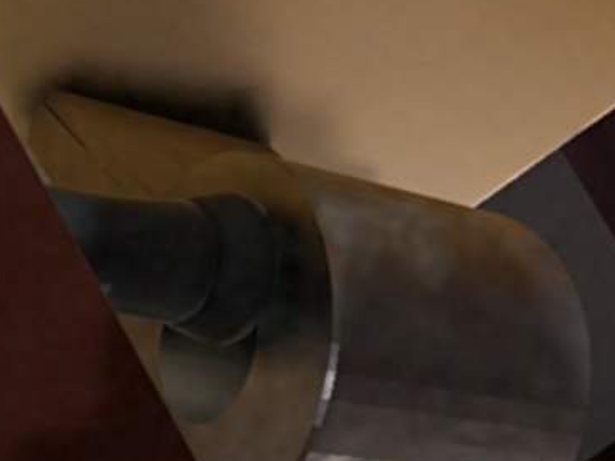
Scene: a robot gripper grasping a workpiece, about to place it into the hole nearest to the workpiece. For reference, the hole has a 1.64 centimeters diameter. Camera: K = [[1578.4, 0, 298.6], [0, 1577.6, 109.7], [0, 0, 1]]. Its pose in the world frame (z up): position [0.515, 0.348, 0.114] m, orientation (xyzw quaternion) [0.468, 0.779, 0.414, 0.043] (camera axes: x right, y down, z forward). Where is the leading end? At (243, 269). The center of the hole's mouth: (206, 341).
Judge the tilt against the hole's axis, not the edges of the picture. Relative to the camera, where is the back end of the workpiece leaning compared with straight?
Toward the camera
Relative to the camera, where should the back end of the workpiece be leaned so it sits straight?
Away from the camera
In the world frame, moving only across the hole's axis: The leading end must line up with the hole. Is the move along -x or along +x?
+x
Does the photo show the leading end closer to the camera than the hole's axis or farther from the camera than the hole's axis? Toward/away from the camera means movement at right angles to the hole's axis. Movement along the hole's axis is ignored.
closer
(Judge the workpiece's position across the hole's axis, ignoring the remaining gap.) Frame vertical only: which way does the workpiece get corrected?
Toward the bottom
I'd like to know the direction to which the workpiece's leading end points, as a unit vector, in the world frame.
[0.00, 1.00, -0.08]
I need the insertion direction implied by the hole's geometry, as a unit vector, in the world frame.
[0.00, 1.00, 0.00]
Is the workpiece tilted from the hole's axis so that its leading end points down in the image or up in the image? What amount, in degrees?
3.2° up
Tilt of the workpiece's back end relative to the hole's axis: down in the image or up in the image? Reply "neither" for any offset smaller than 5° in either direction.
neither
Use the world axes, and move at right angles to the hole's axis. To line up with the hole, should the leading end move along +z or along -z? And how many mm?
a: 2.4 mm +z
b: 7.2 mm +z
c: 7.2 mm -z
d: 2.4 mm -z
a
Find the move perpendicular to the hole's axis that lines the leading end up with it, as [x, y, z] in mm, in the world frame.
[8.3, 0.0, 2.4]
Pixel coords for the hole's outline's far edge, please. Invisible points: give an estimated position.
(161, 331)
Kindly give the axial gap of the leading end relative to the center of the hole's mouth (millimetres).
0.0
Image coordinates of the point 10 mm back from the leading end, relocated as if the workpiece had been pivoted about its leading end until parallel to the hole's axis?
(161, 253)
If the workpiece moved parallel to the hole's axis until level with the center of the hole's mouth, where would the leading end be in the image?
(244, 269)
